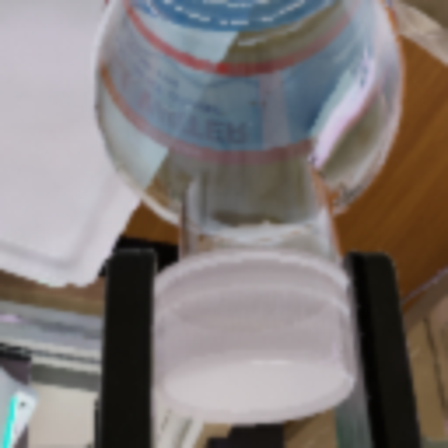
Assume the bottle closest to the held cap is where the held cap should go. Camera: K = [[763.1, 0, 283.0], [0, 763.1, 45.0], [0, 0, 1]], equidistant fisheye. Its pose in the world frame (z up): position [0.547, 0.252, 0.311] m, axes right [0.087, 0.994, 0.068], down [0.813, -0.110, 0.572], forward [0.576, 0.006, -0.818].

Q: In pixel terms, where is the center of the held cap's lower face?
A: (249, 297)
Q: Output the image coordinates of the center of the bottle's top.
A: (261, 276)
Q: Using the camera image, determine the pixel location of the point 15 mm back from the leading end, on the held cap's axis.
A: (255, 397)
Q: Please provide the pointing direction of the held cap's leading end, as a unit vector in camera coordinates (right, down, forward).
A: [-0.08, -0.70, 0.71]
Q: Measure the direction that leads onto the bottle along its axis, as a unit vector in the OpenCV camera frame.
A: [-0.07, -0.57, 0.82]
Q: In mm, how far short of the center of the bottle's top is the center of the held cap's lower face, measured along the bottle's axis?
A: 7.7 mm
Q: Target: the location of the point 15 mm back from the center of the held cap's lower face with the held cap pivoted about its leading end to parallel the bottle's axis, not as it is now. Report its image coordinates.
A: (253, 389)
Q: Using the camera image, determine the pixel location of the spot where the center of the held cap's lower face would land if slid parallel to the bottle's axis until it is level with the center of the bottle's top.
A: (247, 255)
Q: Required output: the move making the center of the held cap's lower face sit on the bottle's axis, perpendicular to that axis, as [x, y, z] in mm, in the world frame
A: [5.4, 1.5, 0.0]
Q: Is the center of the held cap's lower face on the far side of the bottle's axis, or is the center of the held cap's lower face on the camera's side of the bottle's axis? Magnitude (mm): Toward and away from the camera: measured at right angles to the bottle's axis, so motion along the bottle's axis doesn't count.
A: camera's side, 5.3 mm
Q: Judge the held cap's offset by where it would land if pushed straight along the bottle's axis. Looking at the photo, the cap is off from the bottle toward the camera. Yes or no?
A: Yes
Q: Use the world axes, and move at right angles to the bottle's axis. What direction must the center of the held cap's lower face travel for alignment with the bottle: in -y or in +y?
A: +y
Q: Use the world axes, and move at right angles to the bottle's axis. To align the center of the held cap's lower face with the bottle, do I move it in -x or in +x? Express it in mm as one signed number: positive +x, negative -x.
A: 5.4
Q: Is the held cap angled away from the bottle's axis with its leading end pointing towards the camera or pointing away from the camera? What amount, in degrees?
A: towards, 9°
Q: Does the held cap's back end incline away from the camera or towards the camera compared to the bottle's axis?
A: away
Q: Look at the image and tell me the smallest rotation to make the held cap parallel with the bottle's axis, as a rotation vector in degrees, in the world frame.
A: [0, -9, 0]
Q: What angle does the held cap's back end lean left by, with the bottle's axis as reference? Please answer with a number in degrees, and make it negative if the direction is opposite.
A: -1
